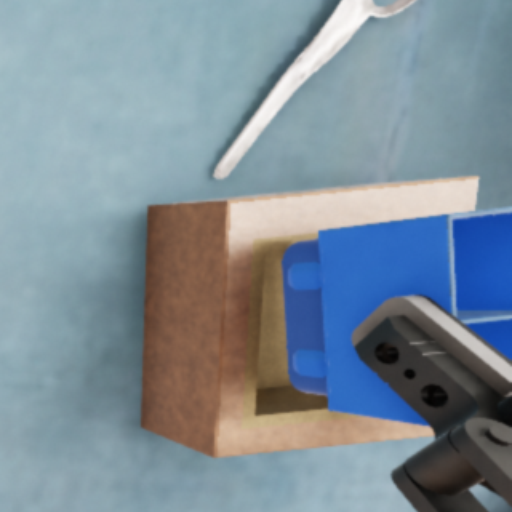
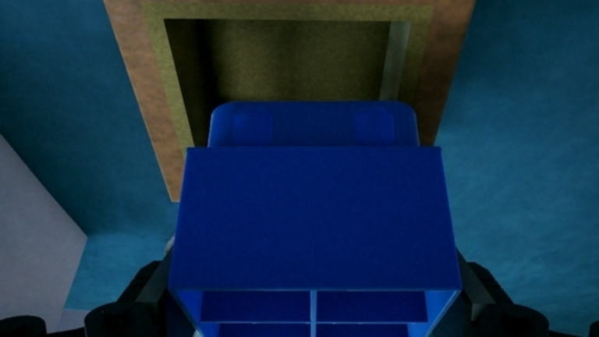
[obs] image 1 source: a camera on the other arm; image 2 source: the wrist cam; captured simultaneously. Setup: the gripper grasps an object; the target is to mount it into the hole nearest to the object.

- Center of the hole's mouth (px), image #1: [343, 327]
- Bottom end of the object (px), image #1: [361, 311]
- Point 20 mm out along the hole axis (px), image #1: [401, 335]
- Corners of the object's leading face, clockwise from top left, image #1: [279, 243], [435, 226], [442, 378], [288, 394]
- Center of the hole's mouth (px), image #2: [289, 108]
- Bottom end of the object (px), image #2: [312, 157]
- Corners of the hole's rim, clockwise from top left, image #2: [163, 18], [411, 21], [382, 174], [200, 171]
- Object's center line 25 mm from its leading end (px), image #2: [313, 229]
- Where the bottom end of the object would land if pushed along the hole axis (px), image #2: [313, 127]
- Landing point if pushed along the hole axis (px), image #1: [325, 307]
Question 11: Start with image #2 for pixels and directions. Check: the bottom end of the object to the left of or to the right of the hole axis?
Right
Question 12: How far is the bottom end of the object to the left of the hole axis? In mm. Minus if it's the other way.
-8.2
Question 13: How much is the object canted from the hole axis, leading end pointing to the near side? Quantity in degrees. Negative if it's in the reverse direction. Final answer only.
+7.0
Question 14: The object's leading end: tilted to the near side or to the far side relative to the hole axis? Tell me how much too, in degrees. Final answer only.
7.0 degrees to the near side
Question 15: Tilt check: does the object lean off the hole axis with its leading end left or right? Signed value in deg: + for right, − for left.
-1.3
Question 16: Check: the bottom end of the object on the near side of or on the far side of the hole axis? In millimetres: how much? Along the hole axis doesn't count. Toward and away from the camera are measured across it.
8.6 mm to the far side
